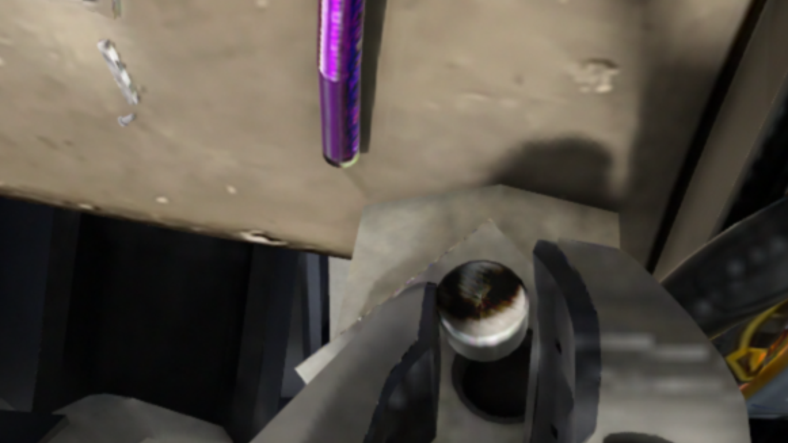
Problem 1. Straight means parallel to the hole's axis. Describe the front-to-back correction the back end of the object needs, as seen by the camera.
Leaning away from the camera

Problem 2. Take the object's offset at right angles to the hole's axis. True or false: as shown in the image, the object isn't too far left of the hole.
False

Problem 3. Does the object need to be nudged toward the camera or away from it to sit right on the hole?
Toward it

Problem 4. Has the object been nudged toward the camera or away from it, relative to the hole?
Away from it
